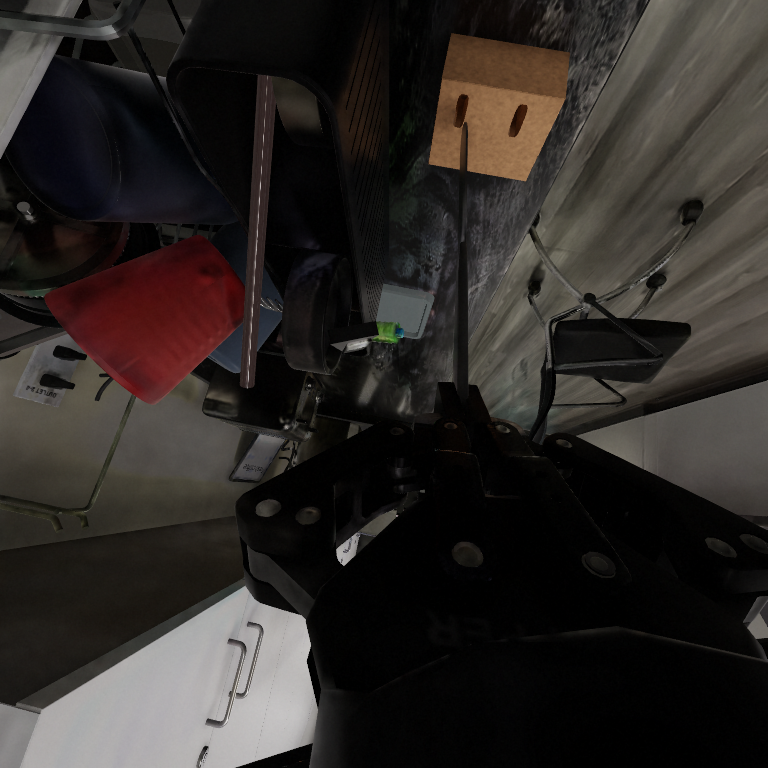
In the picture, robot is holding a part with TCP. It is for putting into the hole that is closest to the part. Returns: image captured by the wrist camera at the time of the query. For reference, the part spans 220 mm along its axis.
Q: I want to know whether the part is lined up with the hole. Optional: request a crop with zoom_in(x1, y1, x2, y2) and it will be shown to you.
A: zoom_in(390, 50, 550, 210)
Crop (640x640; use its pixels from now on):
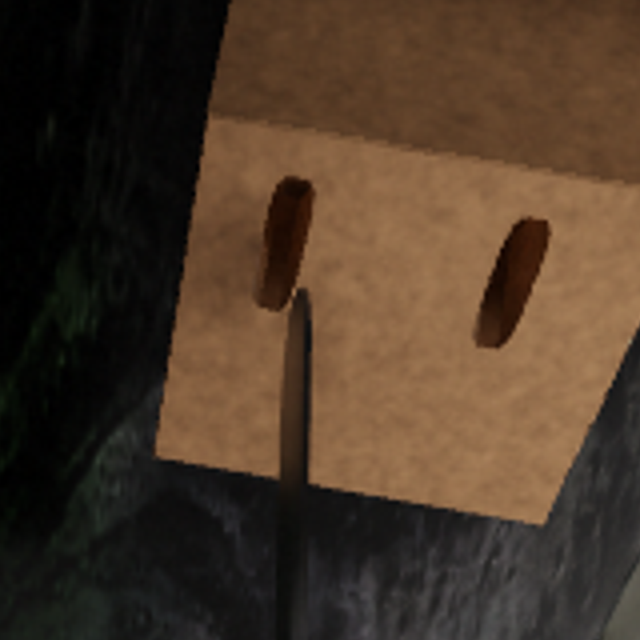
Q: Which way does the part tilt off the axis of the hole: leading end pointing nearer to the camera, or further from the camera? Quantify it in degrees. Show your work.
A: If it were straight, the part would be seen about 40° from end-on
It's seen about 31° from end-on
Its rear end leans 40 - 31 = 9° nearer to the camera, so its leading end points further from the camera
Answer: 9 degrees further
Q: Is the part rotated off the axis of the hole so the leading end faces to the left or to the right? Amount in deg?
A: 6 degrees left
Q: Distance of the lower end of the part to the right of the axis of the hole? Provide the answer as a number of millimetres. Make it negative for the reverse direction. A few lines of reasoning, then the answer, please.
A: Leading end at (296, 309), hole at (282, 246)
Gap along the axis ≈ 11.0 mm
Pushed straight in, it lands at (305, 256)
Its miss has a component of 24.9 px to the right
Scale that way ≈ 6.28 px/mm
Offset = 24.9 / 6.28 = 4.0 mm
Answer: 4.0
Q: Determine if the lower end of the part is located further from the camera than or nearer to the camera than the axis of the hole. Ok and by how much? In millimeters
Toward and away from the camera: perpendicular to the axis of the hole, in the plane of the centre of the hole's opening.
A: 1.1 mm further
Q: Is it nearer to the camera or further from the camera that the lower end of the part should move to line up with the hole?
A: Nearer
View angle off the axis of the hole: 38 degrees
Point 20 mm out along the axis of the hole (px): (264, 343)
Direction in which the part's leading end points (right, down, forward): [0.10, -0.90, 0.43]
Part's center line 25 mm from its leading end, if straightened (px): (273, 433)
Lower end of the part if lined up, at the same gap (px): (272, 299)
